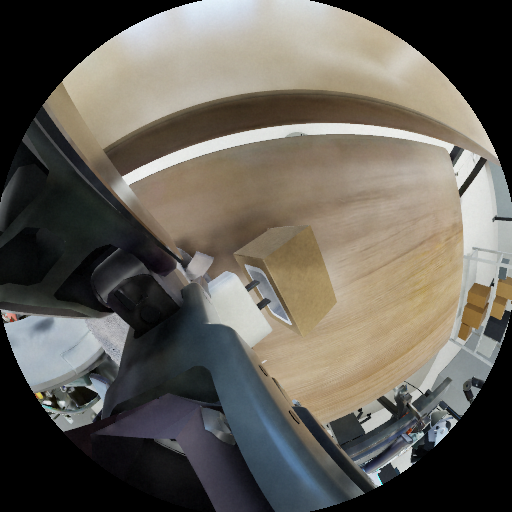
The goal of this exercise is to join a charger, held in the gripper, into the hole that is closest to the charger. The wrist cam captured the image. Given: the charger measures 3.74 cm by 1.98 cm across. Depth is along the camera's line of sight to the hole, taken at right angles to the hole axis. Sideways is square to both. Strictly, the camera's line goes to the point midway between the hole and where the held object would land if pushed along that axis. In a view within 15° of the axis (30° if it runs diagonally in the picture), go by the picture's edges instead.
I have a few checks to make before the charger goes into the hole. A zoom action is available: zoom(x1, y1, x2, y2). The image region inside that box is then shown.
zoom(170, 200, 320, 350)
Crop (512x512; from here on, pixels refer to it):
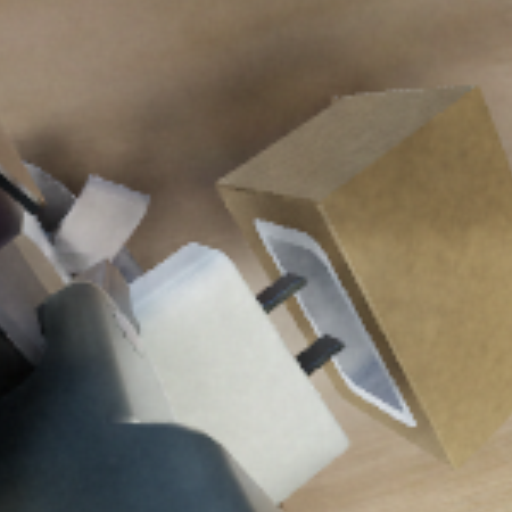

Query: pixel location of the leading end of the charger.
[317, 309]

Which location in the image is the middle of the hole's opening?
[336, 327]

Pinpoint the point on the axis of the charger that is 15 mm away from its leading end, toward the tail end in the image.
[241, 367]

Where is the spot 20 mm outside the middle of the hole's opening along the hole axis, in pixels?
[250, 395]

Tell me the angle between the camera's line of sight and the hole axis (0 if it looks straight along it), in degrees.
73.7

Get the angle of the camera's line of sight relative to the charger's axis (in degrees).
74.6

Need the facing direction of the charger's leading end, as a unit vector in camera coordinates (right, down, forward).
[0.77, -0.54, 0.34]

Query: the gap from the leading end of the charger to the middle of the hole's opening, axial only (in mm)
5

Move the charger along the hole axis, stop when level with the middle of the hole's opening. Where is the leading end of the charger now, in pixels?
[340, 290]

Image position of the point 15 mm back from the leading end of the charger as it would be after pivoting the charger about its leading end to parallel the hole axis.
[242, 367]

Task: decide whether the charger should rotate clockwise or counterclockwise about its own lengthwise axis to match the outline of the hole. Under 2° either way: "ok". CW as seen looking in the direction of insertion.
clockwise

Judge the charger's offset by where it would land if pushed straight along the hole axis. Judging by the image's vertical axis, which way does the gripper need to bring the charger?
Down

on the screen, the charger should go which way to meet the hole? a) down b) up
a

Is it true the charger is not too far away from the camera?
Yes

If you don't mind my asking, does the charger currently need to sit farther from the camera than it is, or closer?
farther

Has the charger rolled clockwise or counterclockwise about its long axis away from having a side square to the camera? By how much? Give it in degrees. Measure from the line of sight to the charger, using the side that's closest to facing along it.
24.6° clockwise
